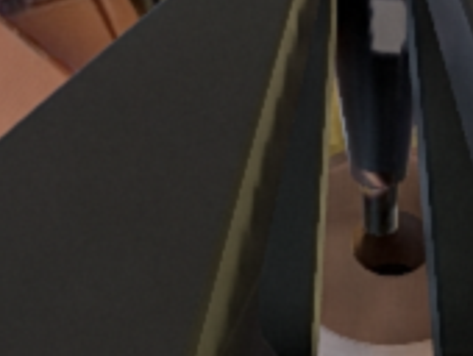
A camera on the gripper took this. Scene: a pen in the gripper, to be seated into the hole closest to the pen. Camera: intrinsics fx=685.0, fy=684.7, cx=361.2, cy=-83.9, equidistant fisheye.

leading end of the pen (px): x=380, y=224
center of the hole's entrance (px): x=391, y=242
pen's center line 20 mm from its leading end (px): x=378, y=126
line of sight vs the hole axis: 29 deg
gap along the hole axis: 2.5 mm
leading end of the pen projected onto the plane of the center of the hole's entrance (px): x=380, y=232
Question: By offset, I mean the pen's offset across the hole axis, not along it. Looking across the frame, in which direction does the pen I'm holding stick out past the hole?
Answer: To the left.
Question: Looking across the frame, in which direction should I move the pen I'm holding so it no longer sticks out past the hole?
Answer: To the right.
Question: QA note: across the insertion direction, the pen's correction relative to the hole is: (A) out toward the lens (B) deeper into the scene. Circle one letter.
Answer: A
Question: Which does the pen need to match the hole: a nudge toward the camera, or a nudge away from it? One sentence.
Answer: It needs a nudge toward the camera.
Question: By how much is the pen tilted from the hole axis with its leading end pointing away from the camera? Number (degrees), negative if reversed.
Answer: -16
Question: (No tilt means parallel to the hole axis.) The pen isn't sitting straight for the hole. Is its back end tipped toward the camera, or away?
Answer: Away
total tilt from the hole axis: 16 deg
